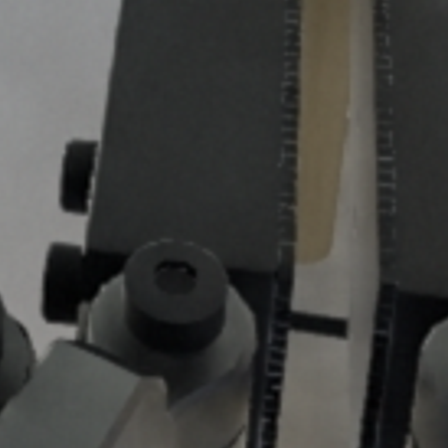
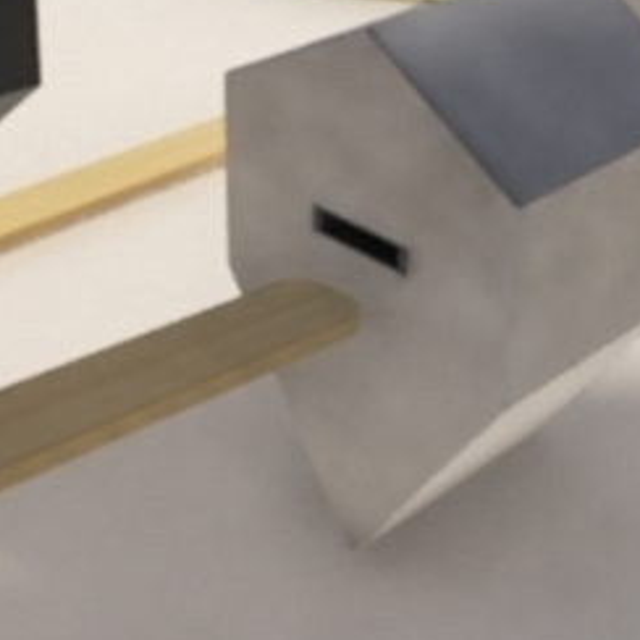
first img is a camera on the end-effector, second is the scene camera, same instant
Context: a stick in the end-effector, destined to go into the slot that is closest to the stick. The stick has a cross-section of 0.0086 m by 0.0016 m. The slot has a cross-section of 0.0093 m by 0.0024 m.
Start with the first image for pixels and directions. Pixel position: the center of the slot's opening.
[327, 326]

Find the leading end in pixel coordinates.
[286, 255]

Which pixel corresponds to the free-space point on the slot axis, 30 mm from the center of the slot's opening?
[359, 88]

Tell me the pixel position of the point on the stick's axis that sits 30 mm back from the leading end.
[310, 30]

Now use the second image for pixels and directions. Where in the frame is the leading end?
[336, 299]

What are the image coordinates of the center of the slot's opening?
[359, 239]

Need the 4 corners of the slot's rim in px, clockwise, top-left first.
[321, 208], [399, 247], [398, 270], [321, 232]

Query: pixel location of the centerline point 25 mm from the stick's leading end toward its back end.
[90, 400]

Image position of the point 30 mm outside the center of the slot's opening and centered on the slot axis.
[73, 375]

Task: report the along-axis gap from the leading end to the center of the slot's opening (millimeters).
8 mm

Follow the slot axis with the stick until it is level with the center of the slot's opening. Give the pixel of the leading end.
[400, 266]

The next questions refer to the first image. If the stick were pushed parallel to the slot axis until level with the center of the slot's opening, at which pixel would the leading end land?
[279, 313]

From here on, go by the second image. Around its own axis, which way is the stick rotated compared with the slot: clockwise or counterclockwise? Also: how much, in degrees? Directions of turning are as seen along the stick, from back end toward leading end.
counterclockwise, 2°

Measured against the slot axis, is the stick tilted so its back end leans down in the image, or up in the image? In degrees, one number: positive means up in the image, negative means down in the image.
3

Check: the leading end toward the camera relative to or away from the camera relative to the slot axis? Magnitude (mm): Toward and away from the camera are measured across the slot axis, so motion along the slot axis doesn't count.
toward, 3 mm

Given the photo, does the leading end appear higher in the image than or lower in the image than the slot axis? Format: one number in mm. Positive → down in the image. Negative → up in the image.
4

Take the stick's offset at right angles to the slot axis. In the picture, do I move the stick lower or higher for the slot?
Move it higher in the picture.

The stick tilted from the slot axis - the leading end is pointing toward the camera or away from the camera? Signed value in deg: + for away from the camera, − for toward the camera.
4

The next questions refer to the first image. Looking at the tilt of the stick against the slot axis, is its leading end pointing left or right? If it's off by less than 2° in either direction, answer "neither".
neither

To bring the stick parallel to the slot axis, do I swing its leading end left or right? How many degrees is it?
0°

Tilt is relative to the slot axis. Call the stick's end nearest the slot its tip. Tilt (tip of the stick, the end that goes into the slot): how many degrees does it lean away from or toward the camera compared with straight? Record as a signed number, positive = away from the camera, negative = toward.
5°
